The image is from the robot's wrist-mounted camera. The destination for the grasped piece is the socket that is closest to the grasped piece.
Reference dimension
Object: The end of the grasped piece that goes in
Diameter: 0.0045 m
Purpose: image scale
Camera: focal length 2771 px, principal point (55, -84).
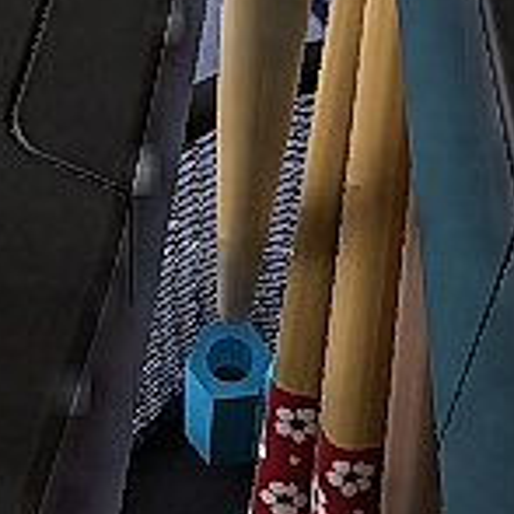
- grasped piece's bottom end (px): (233, 312)
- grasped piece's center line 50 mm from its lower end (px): (245, 198)
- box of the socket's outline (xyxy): [206, 336, 253, 382]
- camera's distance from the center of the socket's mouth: 35.3 cm
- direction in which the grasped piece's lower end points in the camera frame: [0.03, 0.37, 0.93]
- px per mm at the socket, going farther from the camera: 7.7
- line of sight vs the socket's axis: 16 degrees
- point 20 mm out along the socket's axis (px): (233, 311)
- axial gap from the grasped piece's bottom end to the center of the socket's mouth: 18.1 mm
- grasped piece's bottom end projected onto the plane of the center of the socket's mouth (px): (230, 355)
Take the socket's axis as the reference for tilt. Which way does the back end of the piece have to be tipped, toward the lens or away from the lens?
Away from the lens
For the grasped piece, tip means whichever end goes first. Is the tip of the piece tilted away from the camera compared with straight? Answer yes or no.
yes
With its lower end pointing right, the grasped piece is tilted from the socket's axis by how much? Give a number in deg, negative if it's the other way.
-1
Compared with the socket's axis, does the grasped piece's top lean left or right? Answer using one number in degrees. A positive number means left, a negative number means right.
-1
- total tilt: 4 degrees
